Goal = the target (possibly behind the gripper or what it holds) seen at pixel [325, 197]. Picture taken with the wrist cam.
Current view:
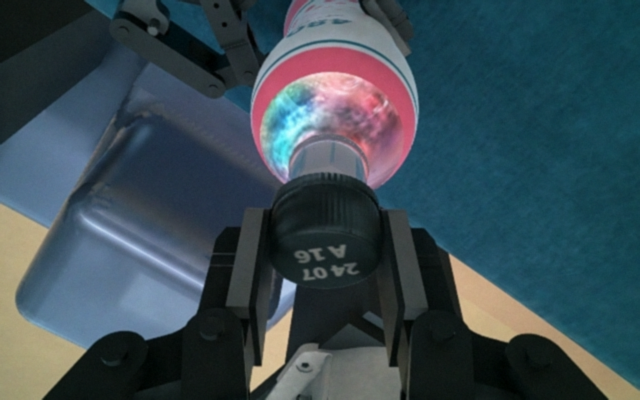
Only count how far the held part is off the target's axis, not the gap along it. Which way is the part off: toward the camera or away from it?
Toward the camera, 3.4 mm.
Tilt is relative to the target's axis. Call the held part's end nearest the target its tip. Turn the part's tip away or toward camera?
away
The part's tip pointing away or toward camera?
toward
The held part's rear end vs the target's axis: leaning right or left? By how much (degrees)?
Right, 4.9 degrees
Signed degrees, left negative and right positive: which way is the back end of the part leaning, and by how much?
+4.9°
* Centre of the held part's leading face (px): (325, 207)
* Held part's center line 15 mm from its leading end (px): (325, 251)
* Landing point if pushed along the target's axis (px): (327, 188)
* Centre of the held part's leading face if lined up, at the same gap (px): (323, 217)
